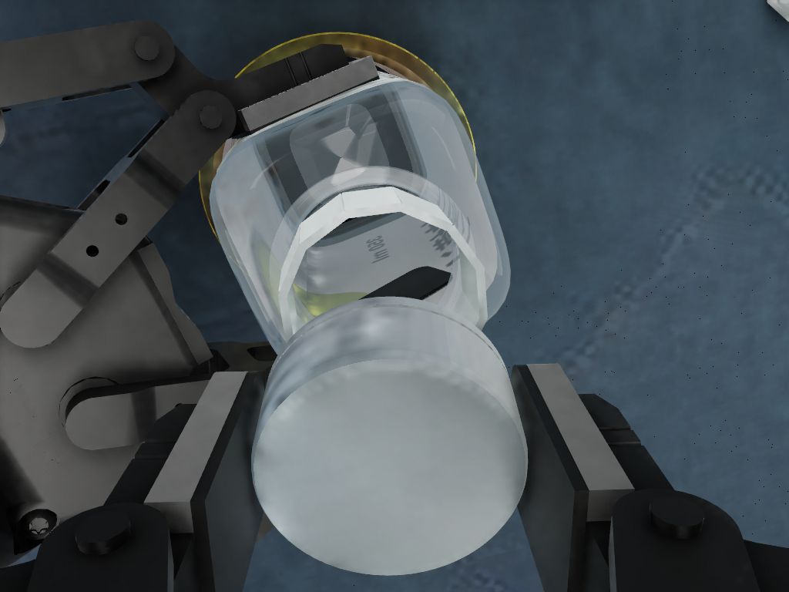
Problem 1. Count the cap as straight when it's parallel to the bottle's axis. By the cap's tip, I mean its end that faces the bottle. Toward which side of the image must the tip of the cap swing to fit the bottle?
Left
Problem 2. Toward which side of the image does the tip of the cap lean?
Right
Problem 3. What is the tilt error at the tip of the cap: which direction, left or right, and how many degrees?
Right, 7°
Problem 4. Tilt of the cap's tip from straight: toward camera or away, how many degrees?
Toward, 5°
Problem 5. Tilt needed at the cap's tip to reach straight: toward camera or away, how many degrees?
Away, 5°
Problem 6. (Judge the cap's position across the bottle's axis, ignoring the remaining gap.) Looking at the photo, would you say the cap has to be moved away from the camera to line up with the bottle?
No
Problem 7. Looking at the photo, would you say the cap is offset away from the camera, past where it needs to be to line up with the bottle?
Yes
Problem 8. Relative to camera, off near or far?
Far
